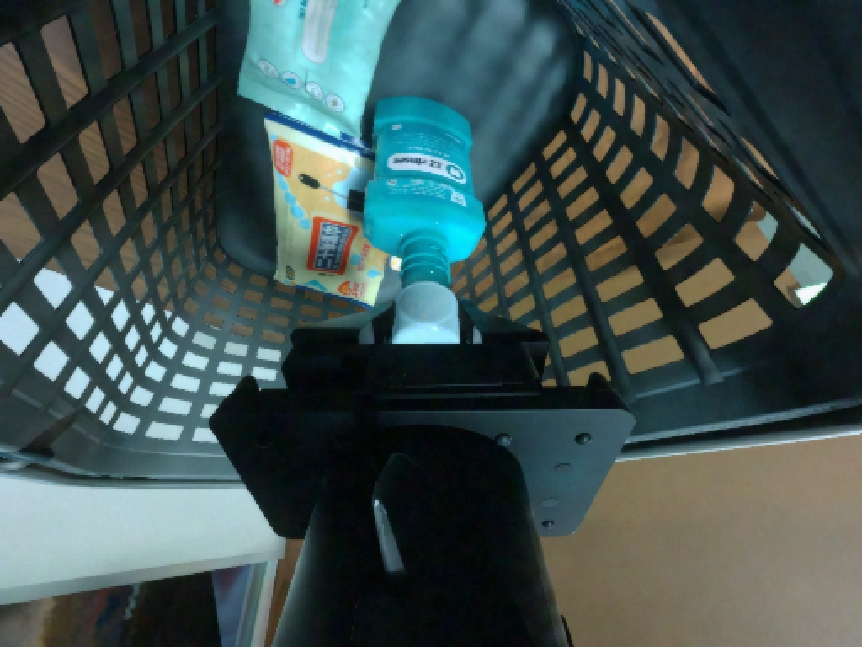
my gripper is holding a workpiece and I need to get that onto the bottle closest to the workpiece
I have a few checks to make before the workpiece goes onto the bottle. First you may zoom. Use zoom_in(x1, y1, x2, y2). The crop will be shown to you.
zoom_in(340, 220, 510, 390)
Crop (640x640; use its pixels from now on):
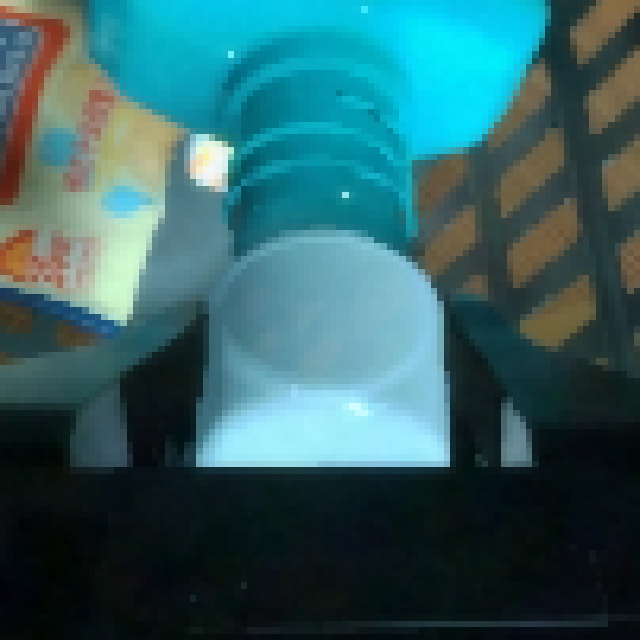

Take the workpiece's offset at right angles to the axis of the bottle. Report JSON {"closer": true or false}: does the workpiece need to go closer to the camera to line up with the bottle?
{"closer": true}

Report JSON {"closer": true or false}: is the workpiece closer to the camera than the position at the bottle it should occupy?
{"closer": false}

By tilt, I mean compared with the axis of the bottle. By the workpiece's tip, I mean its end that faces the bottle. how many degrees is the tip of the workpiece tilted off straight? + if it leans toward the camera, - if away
-11.7°
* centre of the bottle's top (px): x=320, y=255
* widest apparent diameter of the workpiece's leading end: 204 px
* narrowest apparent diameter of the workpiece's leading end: 147 px
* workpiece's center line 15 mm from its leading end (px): x=322, y=385
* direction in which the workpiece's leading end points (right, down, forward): [-0.01, -0.75, 0.66]
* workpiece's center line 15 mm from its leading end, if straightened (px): x=324, y=397
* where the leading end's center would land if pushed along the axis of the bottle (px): x=321, y=265
